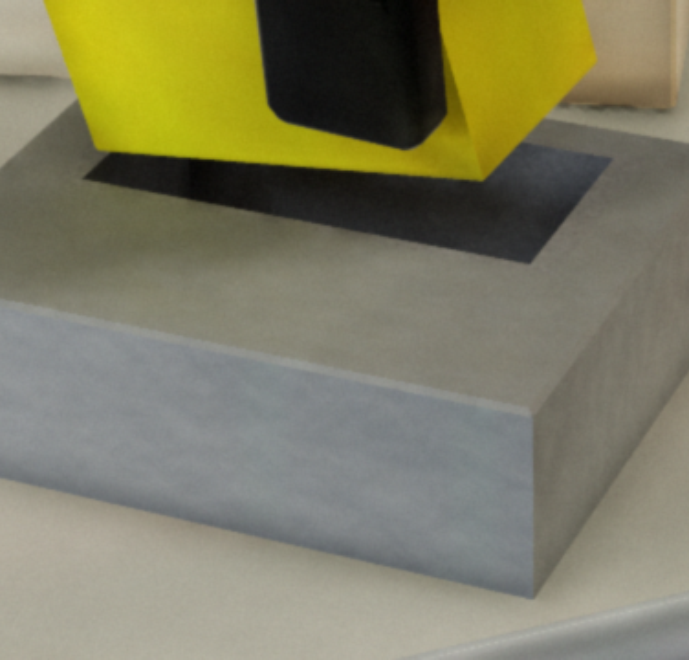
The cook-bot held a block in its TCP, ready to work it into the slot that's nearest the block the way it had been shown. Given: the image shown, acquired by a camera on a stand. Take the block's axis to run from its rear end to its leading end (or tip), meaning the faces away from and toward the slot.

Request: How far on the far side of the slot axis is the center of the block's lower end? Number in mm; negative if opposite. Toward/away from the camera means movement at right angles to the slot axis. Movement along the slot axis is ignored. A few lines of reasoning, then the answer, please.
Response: Leading end at (342, 108), slot at (348, 168)
Gap along the axis ≈ 8.6 mm
Pushed straight in, it lands at (345, 169)
Its miss has a component of 0.3 px closer to the camera
Scale that way ≈ 3.65 px/mm
Offset = 0.3 / 3.65 = 0.1 mm
=> -0.1
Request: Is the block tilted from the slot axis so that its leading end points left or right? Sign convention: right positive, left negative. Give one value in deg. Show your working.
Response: Leading end at (342, 108)
10 mm back along its center line: (321, 40)
If it were straight, that would be at (340, 37)
The difference has a component of 18.7 px left
At about 7.96 px/mm, that's 18.7 / 7.96 = 2.3 mm
Its rear end leans asin(2.3 / 10) = 13° that way, so its leading end points right
=> 13
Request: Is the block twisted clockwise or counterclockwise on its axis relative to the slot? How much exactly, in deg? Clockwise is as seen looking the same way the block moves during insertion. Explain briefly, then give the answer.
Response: Across its leading end, its midline runs from (158, 96) to (542, 122)
Matched to the slot, that would run from (140, 115) to (559, 101)
So it's rolled about 9° clockwise
=> 9° clockwise
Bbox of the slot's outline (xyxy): [81, 82, 614, 264]
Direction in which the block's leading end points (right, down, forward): [0.26, 0.83, 0.49]
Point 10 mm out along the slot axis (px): (345, 98)
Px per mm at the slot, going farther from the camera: 3.6
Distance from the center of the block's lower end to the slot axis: 0.4 mm
